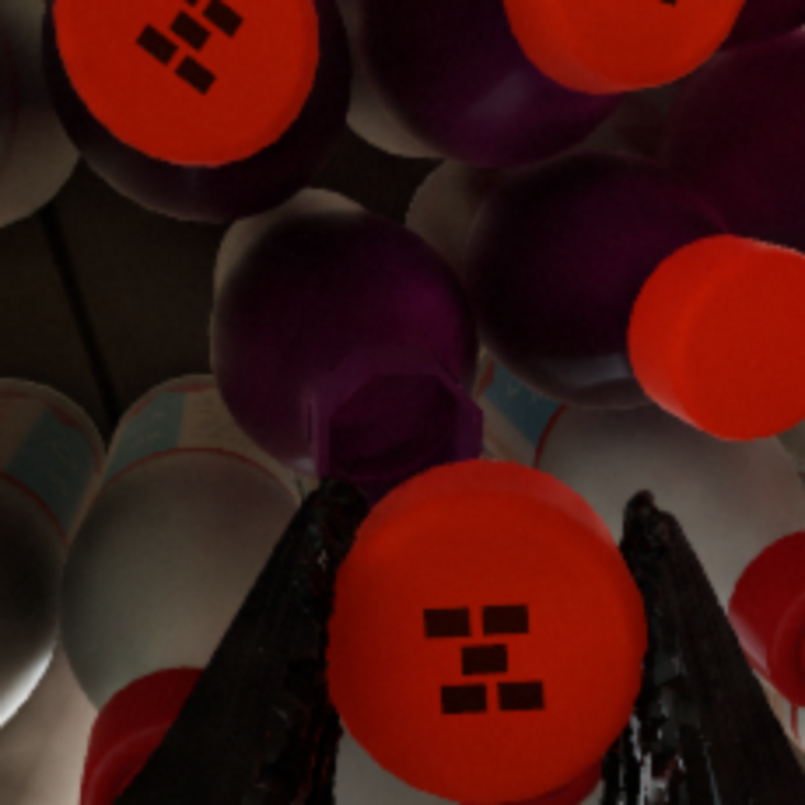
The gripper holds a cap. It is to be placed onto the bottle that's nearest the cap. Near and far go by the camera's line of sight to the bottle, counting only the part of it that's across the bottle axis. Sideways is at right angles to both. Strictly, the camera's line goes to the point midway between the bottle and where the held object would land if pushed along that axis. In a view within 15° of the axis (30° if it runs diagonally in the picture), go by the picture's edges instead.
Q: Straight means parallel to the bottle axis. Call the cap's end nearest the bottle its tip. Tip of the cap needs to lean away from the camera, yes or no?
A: No

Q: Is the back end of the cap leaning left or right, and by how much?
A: Left, 8°

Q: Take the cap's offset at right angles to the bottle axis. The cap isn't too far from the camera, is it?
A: Yes, it is.

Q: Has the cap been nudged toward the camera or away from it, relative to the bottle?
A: Away from it
